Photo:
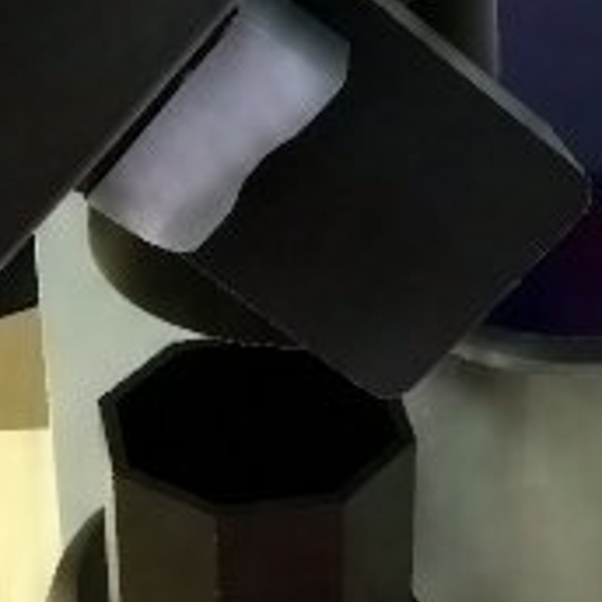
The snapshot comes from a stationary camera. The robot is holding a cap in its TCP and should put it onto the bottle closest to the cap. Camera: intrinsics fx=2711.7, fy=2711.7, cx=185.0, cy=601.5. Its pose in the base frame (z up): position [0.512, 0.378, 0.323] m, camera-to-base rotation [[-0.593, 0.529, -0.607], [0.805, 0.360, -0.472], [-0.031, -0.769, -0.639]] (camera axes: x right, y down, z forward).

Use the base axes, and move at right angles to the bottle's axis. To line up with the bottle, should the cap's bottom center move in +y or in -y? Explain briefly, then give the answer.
Move right ≈ -3.4 mm, along [-0.58, 0.82, 0.00]
Move away from the camera ≈ -1.3 mm, along [-0.82, -0.58, 0.00]
y: -3.4 × 0.82 + -1.3 × -0.58 = -2.0 mm
Answer: -y
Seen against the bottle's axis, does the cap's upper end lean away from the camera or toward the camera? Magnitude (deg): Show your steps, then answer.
If it were straight, the cap would be seen about 58° from end-on
It's seen about 58° from end-on
Its upper end leans 58 - 58 = 0°
Answer: 0 degrees
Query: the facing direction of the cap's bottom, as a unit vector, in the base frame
[0.01, -0.01, -1.00]
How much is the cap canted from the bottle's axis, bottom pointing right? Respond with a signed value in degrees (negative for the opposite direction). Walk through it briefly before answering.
Bottom at [294, 234]
10 mm back along its center line: [295, 120]
If it were straight, that would be at [293, 120]
The difference has a component of 1.7 px right
At about 13.29 px/mm, that's 1.7 / 13.29 = 0.1 mm
Its upper end leans asin(0.1 / 10) = 1° that way, so its bottom points left
Answer: -1
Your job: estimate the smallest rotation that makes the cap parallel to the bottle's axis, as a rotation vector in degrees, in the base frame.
[0, 1, 0]
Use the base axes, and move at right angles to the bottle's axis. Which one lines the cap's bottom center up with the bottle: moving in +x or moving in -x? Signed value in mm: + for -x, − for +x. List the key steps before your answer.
Move right ≈ -3.4 mm, along [-0.58, 0.82, 0.00]
Move away from the camera ≈ -1.3 mm, along [-0.82, -0.58, 0.00]
x: -3.4 × -0.58 + -1.3 × -0.82 = 3.0 mm
Answer: -3.0
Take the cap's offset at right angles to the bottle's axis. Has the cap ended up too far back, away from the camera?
Yes
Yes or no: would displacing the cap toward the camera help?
Yes
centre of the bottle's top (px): [254, 418]
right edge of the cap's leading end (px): [500, 233]
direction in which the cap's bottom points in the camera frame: [0.02, 0.77, 0.63]
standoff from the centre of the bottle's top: 16.6 mm
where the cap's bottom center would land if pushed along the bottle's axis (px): [295, 408]
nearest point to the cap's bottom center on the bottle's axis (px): [251, 244]
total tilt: 1 degree
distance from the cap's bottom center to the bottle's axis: 3.6 mm
